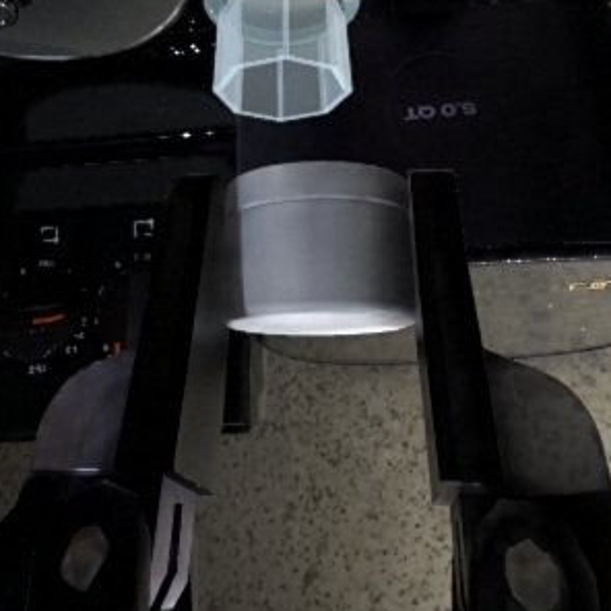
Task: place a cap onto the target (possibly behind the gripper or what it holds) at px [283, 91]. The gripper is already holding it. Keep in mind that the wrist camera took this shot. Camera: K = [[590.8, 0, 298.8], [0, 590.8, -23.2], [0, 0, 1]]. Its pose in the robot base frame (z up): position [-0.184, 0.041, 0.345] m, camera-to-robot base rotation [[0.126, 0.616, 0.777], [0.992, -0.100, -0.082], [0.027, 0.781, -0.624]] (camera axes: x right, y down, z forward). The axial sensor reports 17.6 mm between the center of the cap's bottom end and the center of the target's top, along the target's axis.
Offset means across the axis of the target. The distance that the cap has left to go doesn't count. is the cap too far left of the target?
no

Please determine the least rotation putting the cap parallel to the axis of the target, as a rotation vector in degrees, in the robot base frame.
[-1, -2, 0]

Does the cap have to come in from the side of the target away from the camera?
Yes

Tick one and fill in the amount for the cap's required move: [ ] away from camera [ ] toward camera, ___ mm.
Toward camera, 2.5 mm

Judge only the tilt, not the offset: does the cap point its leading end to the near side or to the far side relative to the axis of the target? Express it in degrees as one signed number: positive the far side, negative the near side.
-2

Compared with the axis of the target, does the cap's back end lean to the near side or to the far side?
far side

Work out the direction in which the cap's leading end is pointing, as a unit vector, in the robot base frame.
[-0.04, 0.02, -1.00]

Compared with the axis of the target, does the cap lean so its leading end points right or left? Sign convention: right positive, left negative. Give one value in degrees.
+1

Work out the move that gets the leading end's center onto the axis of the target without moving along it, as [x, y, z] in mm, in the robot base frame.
[-3.1, -5.4, 0.0]

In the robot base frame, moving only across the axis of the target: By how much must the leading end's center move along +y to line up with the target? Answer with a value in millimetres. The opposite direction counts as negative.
-5.4

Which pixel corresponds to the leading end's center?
(318, 189)

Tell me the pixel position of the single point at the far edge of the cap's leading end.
(316, 213)

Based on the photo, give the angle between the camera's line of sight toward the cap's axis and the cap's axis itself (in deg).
74 degrees

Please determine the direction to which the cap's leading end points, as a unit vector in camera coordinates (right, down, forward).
[-0.01, -0.81, 0.59]

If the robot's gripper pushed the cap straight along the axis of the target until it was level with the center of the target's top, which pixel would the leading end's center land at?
(313, 96)

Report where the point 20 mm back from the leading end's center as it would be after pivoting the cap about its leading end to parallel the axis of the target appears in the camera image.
(324, 323)
